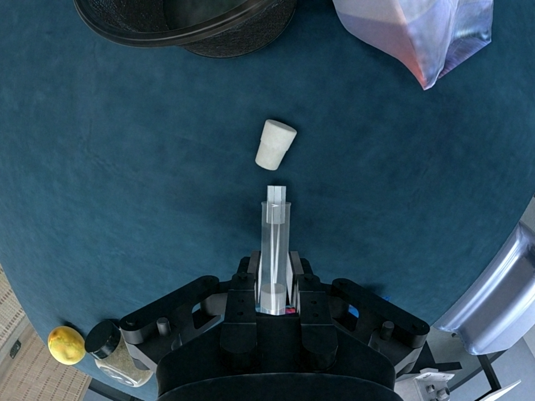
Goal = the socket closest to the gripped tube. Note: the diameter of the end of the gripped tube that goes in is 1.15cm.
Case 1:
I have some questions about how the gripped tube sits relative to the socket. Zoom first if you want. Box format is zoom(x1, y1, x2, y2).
zoom(220, 140, 330, 250)
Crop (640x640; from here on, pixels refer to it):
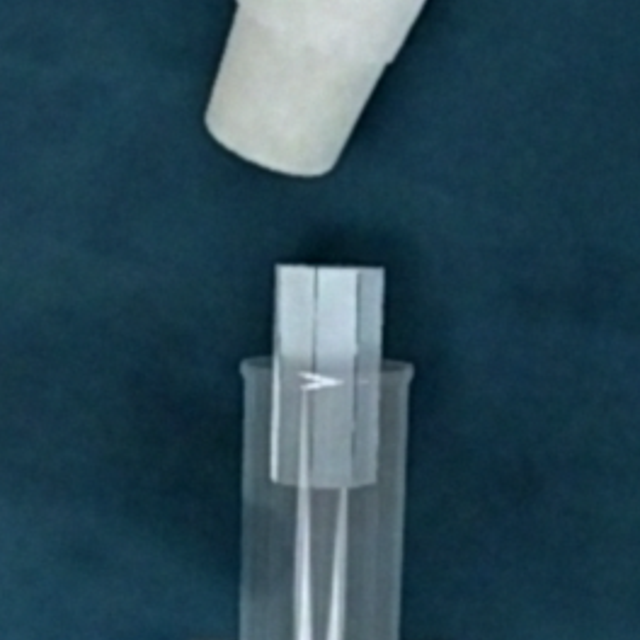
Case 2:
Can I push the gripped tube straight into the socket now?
Not yet. Swing the gripped tube's rear end 21.2° left and 21.2° away from the camera, pivoting on its leading end. Shift the gripped tube 11.5 mm left and 3.4 mm toward the camera. Then slide it straight in.
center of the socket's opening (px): (267, 144)
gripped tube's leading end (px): (329, 266)
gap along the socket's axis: 11.8 mm
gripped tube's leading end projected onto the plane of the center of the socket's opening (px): (368, 176)
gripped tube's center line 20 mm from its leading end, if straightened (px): (267, 409)
